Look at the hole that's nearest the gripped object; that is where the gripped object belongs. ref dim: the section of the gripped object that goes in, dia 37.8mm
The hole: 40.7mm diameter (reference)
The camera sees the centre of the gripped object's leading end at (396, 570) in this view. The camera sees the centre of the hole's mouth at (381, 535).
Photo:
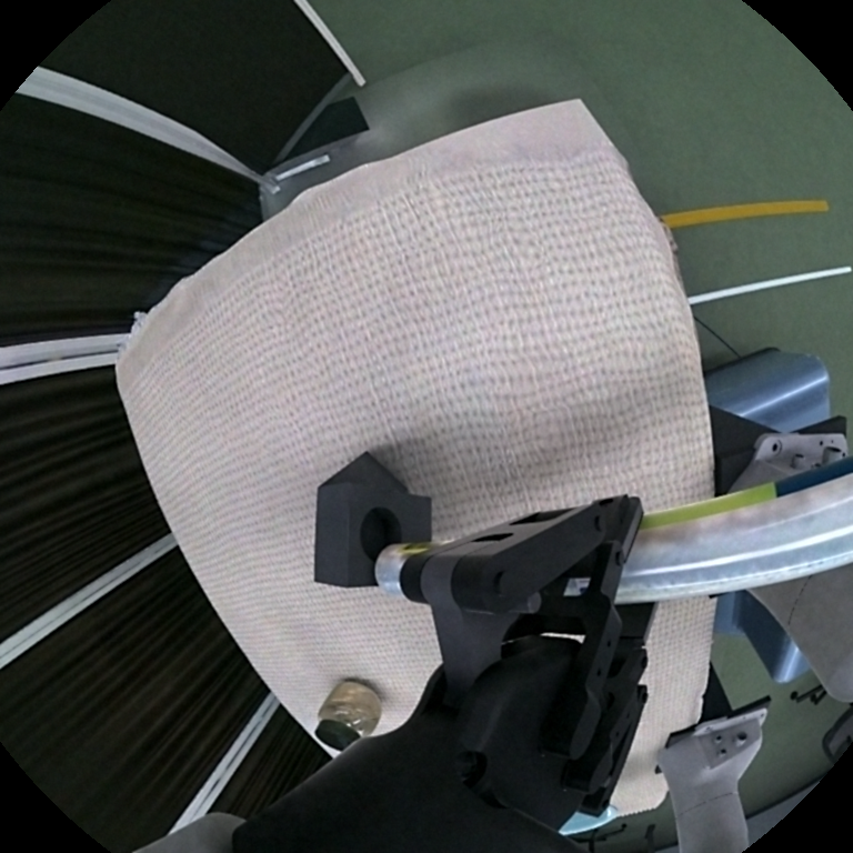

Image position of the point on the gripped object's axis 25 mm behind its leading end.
(419, 571)
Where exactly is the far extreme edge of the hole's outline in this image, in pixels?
(401, 536)
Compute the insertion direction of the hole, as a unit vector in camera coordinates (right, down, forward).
[-0.77, 0.21, 0.60]
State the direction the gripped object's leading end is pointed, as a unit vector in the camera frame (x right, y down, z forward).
[-0.67, 0.27, 0.69]
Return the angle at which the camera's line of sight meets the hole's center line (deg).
43.8
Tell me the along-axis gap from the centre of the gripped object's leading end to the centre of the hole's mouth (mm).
4.7
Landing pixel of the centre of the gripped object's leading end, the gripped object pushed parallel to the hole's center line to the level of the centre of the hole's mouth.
(391, 569)
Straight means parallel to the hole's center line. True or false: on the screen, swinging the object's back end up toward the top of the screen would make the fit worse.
True
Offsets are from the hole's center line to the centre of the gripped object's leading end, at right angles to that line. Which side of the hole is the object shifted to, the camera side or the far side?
The far side, 10.1 mm.
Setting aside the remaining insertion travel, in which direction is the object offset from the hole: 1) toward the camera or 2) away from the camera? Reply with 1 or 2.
2
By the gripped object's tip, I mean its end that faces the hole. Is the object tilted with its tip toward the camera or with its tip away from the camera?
It's tilted 8.4° with its tip away from the camera.
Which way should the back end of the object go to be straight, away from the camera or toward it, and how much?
Away from the camera, 8.4 degrees.
